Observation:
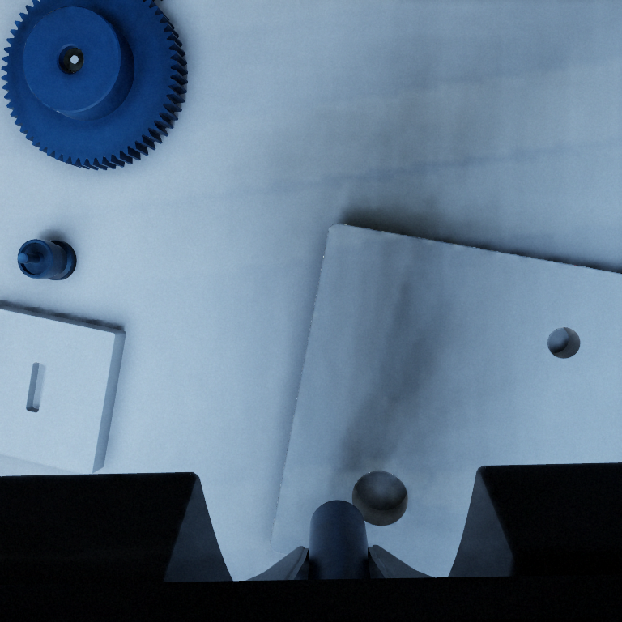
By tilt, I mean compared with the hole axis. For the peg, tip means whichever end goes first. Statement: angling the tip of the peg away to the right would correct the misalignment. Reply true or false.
true
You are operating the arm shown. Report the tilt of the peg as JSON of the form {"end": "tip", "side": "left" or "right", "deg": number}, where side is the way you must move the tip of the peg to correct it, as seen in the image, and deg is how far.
{"end": "tip", "side": "right", "deg": 7}
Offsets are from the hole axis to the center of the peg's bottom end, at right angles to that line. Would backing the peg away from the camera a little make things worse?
Yes
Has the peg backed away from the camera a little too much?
Yes
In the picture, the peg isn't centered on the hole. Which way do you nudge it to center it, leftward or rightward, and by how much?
Rightward, 10.5 mm
